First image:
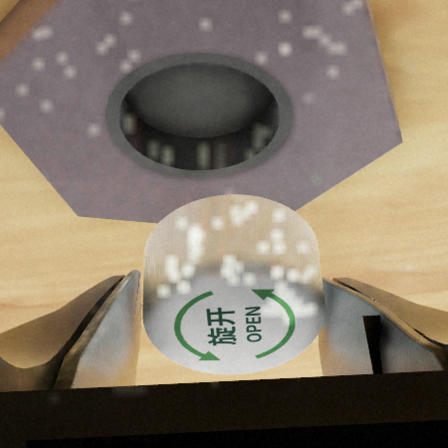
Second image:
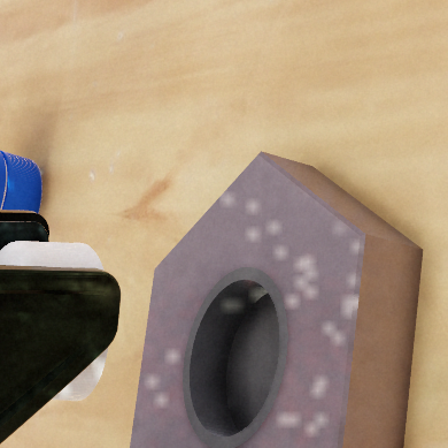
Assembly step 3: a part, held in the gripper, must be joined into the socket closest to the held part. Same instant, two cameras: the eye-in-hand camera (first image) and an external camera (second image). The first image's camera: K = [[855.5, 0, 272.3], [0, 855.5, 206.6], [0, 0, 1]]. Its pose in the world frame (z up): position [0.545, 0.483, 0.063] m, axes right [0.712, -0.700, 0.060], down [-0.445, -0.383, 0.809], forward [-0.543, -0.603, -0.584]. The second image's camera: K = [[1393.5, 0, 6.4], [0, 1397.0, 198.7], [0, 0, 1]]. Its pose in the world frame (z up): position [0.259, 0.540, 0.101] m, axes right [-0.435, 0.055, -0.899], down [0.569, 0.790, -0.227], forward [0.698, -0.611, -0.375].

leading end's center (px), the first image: (231, 257)
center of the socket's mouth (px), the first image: (200, 120)
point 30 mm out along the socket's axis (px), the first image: (201, 248)
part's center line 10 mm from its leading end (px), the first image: (233, 301)
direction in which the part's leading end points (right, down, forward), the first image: [-0.07, -0.70, 0.71]
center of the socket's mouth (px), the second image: (232, 357)
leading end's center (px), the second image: (78, 321)
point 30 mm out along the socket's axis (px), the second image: (100, 328)
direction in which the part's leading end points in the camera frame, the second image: [0.94, 0.06, 0.35]
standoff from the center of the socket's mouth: 32 mm
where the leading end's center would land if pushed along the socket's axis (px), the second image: (219, 352)
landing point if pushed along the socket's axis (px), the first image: (226, 118)
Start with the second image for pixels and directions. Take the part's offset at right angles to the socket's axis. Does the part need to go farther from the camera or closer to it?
Closer to the camera, by 5 mm.
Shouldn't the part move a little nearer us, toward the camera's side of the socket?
Yes
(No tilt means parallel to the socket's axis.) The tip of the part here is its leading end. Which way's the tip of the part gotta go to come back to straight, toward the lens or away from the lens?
Away
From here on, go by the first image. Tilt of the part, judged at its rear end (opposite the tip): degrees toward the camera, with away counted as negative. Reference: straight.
9.9°
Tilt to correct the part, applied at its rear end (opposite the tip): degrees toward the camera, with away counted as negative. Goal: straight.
-9.9°
